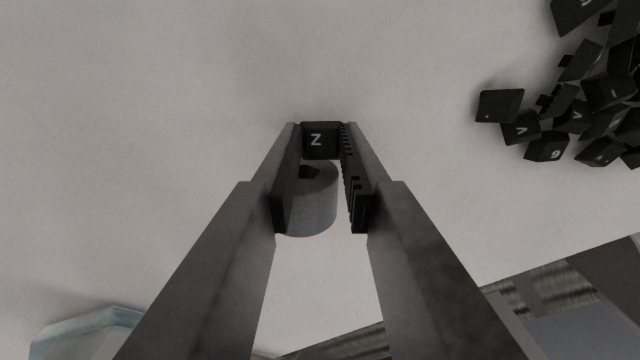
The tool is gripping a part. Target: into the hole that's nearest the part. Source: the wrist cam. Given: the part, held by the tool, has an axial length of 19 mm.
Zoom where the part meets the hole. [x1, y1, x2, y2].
[250, 100, 400, 250]
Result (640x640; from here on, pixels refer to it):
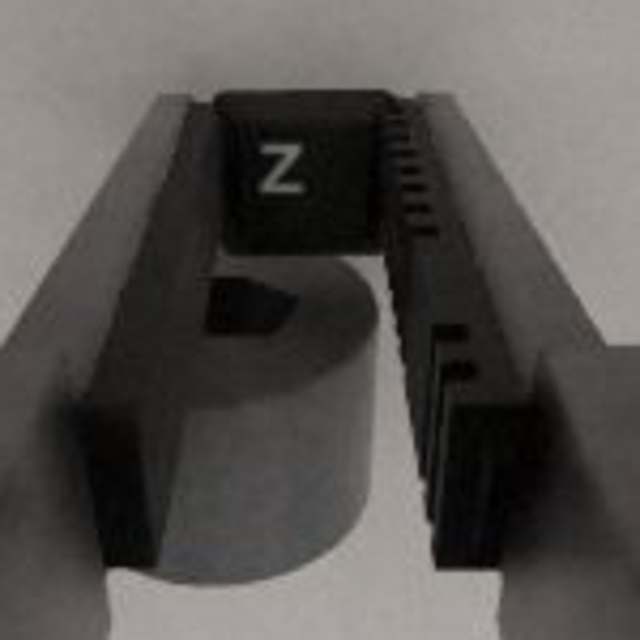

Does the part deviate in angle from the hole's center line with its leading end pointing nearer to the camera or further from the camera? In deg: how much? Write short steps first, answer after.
Leading end at (305, 261)
10 mm back along its center line: (304, 175)
If it were straight, that would be at (305, 176)
The difference has a component of 0.1 px further from the camera
At about 3.82 px/mm, that's 0.1 / 3.82 = 0.0 mm
Its tail end leans asin(0.0 / 10) = 0° that way
Final answer: 0°

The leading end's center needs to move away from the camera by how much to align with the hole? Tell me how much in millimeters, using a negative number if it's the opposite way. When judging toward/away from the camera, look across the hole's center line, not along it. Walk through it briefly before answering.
Leading end at (305, 261), hole at (212, 304)
Gap along the axis ≈ 3.0 mm
Pushed straight in, it lands at (305, 285)
Its miss has a component of 16.1 px further from the camera
Scale that way ≈ 4.59 px/mm
Offset = 16.1 / 4.59 = 3.5 mm
Final answer: -3.5
